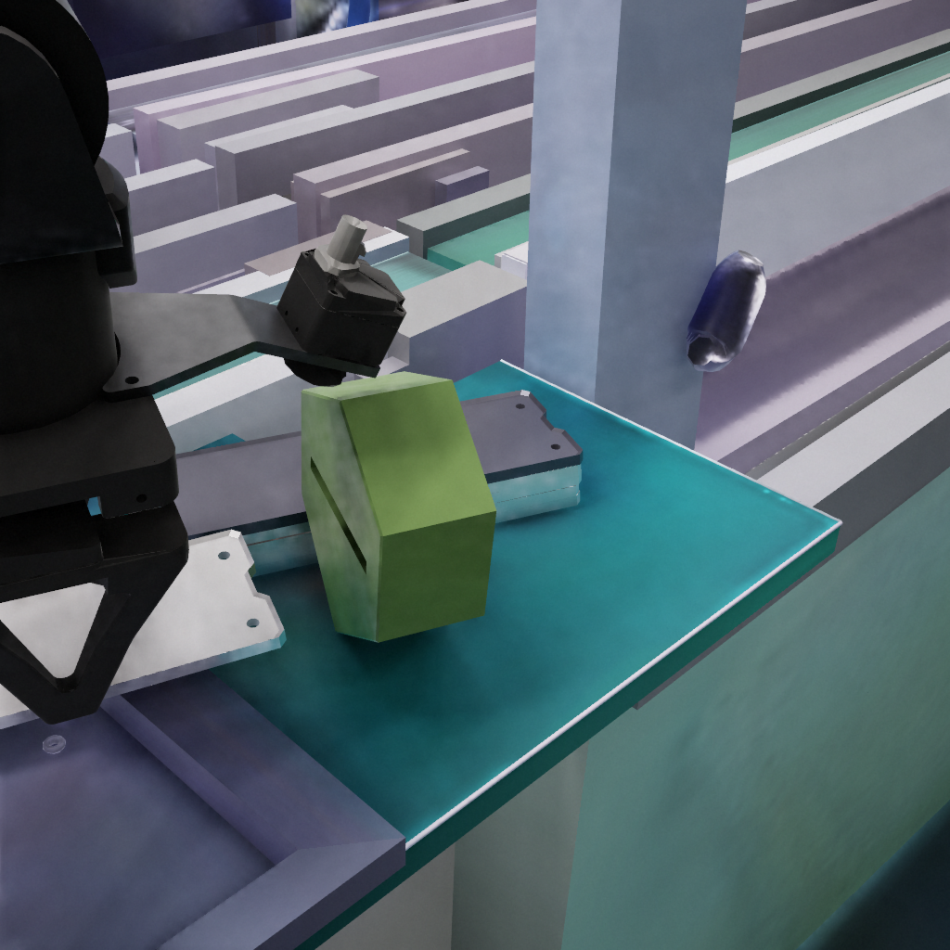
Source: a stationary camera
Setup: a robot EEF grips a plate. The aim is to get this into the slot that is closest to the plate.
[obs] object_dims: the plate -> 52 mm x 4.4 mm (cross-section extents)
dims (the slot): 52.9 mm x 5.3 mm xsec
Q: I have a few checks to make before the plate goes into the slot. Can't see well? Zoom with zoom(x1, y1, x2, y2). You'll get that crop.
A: zoom(0, 360, 470, 830)
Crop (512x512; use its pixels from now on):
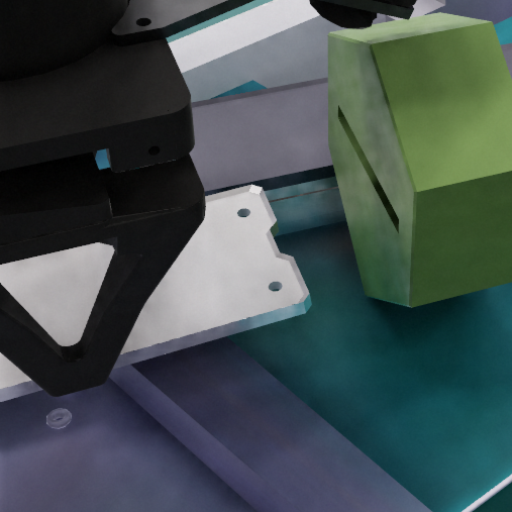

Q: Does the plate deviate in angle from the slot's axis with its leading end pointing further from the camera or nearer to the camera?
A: nearer

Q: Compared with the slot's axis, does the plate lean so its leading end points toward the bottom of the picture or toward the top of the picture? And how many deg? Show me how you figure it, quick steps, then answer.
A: Leading end at (286, 243)
50 mm back along its center line: (111, 291)
If it were straight, that would be at (110, 284)
The difference has a component of 7.4 px toward the bottom of the picture
At about 3.62 px/mm, that's 7.4 / 3.62 = 2.0 mm
Its rear end leans asin(2.0 / 50) = 2° that way, so its leading end points toward the top of the picture
Final answer: up, 2°

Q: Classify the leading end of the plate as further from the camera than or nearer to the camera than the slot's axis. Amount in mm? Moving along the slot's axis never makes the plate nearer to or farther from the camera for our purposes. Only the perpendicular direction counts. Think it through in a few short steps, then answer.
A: Leading end at (286, 243), slot at (367, 166)
Gap along the axis ≈ 23.6 mm
Pushed straight in, it lands at (364, 225)
Its miss has a component of 15.4 px further from the camera
Scale that way ≈ 0.86 px/mm
Offset = 15.4 / 0.86 = 17.9 mm
Final answer: further, 17.9 mm

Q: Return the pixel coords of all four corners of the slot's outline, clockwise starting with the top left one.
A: (337, 103), (399, 219), (398, 234), (337, 117)

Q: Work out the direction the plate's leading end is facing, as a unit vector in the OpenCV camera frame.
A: [0.91, -0.24, 0.33]
